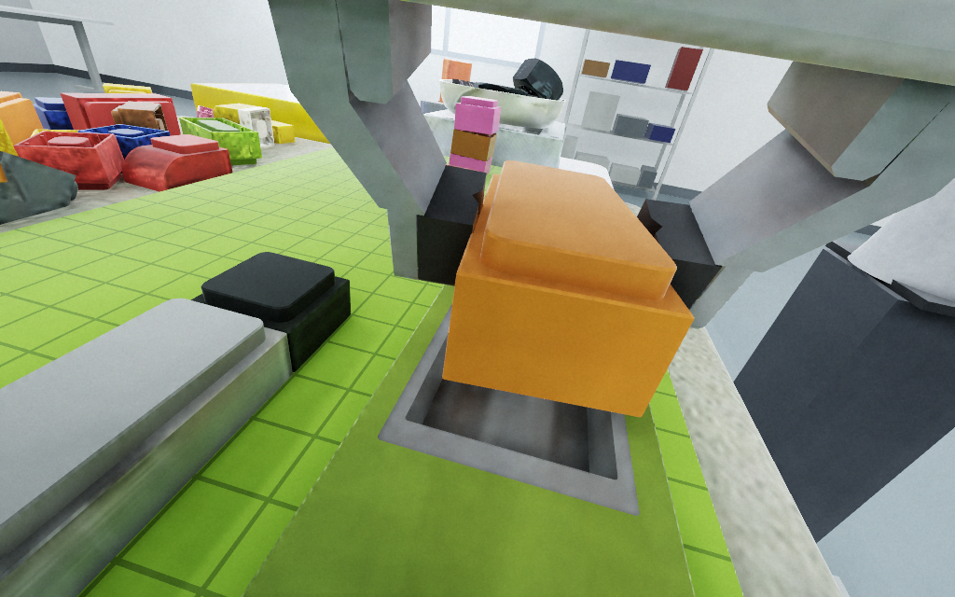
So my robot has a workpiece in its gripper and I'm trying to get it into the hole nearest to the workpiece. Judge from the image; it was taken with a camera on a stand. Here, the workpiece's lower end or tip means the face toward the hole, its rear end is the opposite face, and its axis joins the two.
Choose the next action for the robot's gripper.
Turn the workpiece 6.2° clockwise, as seen from its rear end. Then slide it straight in.

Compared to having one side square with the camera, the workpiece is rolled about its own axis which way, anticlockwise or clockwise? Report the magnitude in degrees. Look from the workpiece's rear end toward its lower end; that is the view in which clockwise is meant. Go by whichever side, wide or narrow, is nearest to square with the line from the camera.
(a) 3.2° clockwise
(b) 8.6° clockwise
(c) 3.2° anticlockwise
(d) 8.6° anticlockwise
d

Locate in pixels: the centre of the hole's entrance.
(528, 333)

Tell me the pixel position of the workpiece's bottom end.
(536, 298)

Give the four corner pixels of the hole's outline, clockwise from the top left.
(484, 260), (596, 286), (618, 480), (404, 419)

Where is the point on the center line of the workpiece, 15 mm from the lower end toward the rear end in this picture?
(552, 237)

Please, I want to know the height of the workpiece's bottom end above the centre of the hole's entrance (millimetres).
9.7

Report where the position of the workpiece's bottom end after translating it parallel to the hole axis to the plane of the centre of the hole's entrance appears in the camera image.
(527, 332)
